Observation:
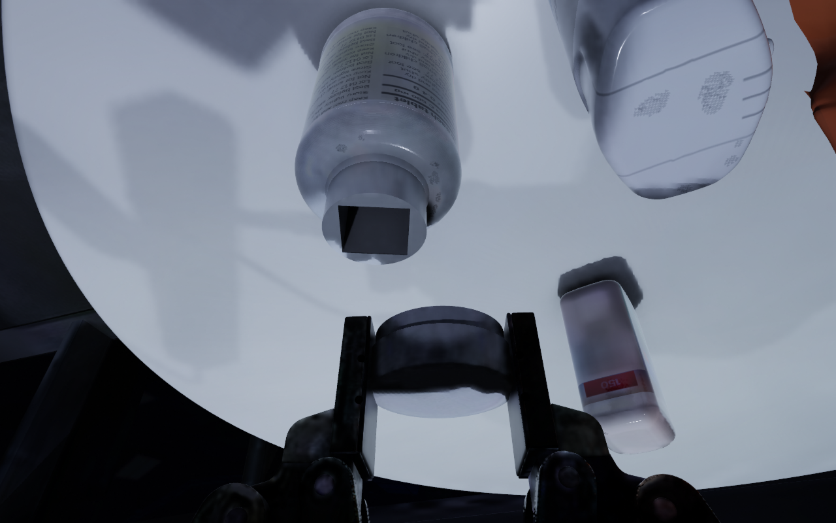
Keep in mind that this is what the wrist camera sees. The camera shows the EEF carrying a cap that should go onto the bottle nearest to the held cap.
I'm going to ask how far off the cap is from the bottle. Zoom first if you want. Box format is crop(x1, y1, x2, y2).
crop(290, 50, 680, 440)
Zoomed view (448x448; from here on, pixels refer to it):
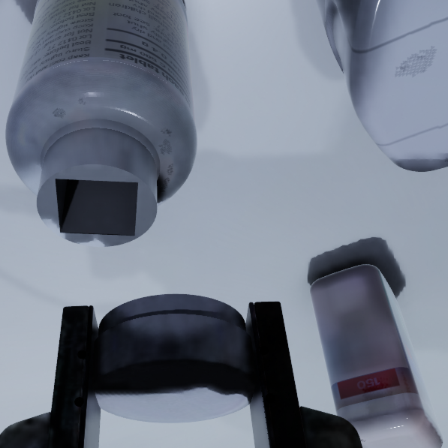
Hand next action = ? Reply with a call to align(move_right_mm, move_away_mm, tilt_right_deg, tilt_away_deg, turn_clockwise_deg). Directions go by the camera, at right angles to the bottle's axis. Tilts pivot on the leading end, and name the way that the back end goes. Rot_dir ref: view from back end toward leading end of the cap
align(-20.0, -11.4, -1, -3, 0)
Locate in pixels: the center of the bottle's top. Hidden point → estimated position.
(97, 208)
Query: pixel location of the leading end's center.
(171, 331)
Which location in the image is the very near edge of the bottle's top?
(94, 163)
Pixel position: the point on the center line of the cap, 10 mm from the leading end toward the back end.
(173, 369)
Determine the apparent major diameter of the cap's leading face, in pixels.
147
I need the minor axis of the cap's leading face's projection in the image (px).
68
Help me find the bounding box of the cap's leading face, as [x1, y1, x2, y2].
[98, 293, 245, 362]
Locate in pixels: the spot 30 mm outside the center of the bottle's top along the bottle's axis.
(89, 302)
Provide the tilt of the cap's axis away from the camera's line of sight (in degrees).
63
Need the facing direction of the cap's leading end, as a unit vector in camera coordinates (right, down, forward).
[-0.01, -0.81, 0.59]
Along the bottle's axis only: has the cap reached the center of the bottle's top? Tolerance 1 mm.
no
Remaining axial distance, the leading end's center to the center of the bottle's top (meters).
0.0305 m
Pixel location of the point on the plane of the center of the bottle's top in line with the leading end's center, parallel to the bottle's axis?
(169, 238)
